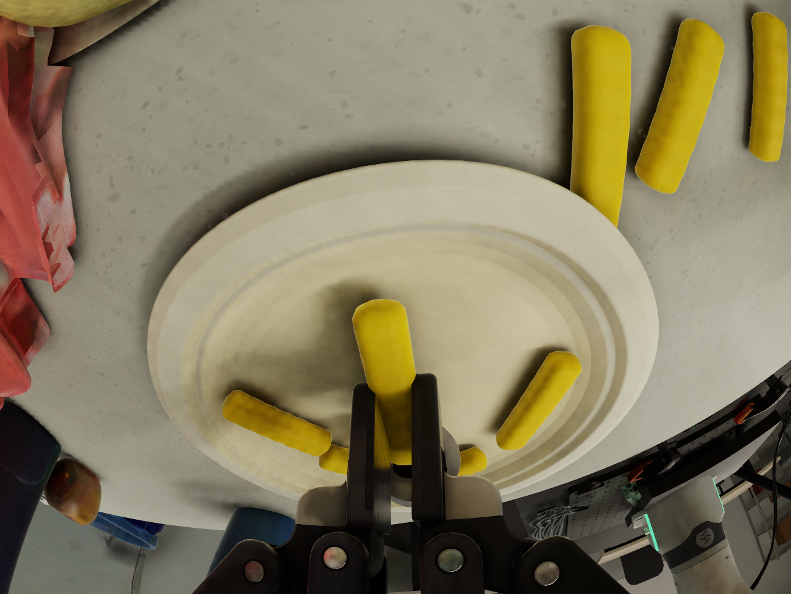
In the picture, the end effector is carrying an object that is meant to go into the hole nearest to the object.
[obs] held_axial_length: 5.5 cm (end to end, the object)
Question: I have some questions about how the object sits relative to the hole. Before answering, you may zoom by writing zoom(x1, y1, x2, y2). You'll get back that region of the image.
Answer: zoom(320, 320, 490, 490)
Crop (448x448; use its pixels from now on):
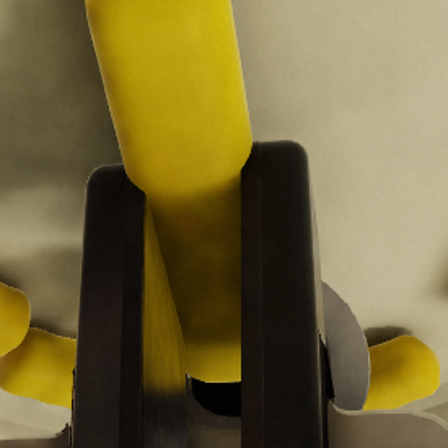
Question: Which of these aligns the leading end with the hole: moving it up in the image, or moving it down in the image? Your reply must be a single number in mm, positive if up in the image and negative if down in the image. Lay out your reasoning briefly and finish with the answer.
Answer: Leading end at (233,362), hole at (252,366)
Gap along the axis ≈ 5.1 mm
Pushed straight in, it lands at (233,372)
Its miss has a component of 5.4 px down in the image
Scale that way ≈ 7.57 px/mm
Offset = 5.4 / 7.57 = 0.7 mm
Final answer: 0.7
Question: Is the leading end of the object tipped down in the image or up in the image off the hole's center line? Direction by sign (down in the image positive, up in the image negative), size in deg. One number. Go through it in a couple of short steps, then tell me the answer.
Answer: Leading end at (233,362)
50 mm back along its center line: (158,3)
If it were straight, that would be at (237,196)
The difference has a component of 225.4 px up in the image
At about 10.89 px/mm, that's 225.4 / 10.89 = 20.7 mm
Its back end leans asin(20.7 / 50) = 24° that way, so its leading end points down in the image
Final answer: 24
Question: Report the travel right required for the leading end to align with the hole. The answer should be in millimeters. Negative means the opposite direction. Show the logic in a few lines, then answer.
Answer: Leading end at (233,362), hole at (252,366)
Gap along the axis ≈ 5.1 mm
Pushed straight in, it lands at (233,372)
Its miss has a component of 19.2 px left
Scale that way ≈ 8.06 px/mm
Offset = 19.2 / 8.06 = 2.4 mm
Final answer: 2.4
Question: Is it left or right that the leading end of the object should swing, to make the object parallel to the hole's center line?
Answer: Left
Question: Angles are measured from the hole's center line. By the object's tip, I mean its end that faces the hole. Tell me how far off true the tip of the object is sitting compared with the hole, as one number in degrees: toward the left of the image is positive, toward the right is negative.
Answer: -7°
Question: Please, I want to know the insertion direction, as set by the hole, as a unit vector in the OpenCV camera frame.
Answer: [0.03, 0.64, 0.76]
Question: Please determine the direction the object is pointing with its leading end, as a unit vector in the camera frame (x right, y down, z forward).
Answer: [0.15, 0.89, 0.42]
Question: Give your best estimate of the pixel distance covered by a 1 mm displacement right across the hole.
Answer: 8.1
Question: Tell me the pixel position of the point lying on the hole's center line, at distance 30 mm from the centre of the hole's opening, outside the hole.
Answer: (260,294)
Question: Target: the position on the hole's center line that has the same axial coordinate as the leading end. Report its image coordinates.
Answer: (253,356)
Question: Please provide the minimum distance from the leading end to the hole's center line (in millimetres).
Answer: 2.5
